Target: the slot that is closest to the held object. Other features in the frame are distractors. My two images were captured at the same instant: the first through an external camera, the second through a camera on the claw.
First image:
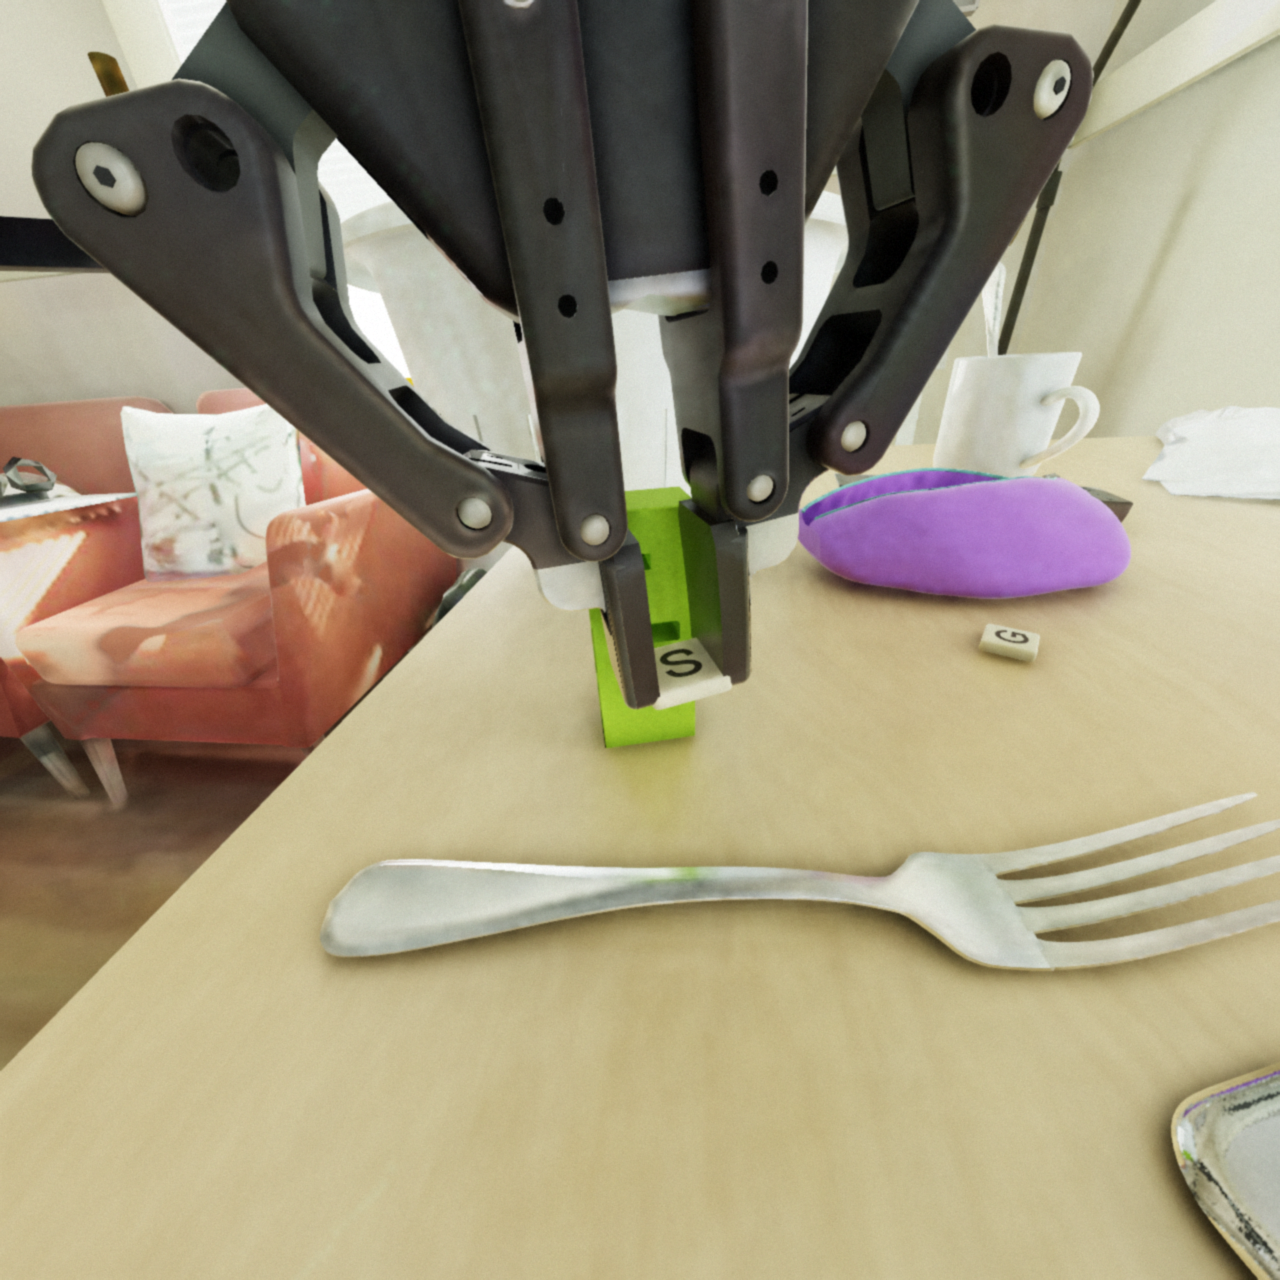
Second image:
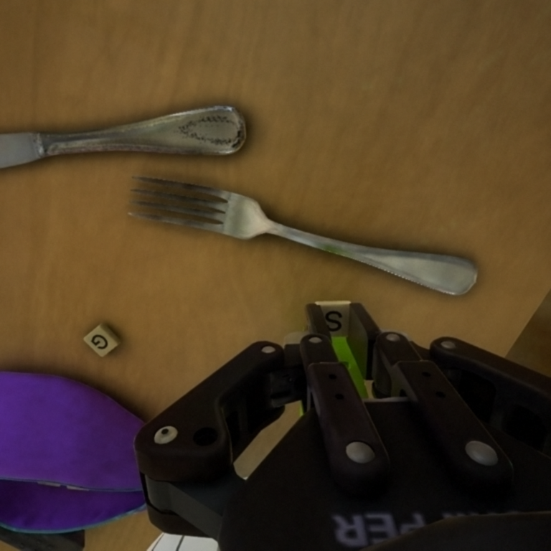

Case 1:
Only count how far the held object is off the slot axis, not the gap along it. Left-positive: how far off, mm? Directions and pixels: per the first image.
-4.5 mm
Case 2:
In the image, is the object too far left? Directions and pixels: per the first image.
No
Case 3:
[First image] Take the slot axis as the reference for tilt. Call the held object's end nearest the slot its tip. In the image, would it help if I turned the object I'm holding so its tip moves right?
Yes
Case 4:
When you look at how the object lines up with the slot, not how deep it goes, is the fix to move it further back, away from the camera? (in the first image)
Yes
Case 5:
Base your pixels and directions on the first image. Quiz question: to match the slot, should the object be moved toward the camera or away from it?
Away from it
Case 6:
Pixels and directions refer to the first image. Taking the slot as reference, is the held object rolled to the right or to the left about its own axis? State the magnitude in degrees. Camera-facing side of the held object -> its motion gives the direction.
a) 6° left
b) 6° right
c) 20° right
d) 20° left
a
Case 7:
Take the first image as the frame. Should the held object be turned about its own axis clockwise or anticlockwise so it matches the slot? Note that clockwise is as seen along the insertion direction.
clockwise
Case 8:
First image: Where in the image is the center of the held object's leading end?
(669, 650)
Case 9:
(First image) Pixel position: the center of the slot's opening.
(645, 634)
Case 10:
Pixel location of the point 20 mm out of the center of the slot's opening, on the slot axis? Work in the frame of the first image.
(658, 670)
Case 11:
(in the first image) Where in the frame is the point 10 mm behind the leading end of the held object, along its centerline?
(681, 671)
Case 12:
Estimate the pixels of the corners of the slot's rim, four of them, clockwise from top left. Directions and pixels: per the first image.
(610, 628), (679, 620), (680, 639), (612, 647)
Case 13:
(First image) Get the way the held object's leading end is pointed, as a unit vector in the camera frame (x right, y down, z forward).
[-0.23, -0.48, 0.84]
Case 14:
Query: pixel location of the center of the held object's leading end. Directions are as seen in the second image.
(331, 335)
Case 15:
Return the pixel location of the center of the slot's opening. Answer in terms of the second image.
(331, 363)
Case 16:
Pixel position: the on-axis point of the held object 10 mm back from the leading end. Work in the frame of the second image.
(332, 318)
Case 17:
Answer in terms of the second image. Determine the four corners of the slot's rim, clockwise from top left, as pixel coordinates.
(312, 358), (349, 362), (351, 368), (313, 364)
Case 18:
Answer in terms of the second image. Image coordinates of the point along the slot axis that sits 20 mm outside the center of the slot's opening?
(336, 331)
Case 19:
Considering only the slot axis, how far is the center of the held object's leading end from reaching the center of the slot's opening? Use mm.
20.3 mm
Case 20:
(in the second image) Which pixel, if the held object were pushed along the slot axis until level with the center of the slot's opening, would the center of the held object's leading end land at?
(327, 369)
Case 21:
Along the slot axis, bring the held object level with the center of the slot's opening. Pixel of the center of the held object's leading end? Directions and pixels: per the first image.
(655, 615)
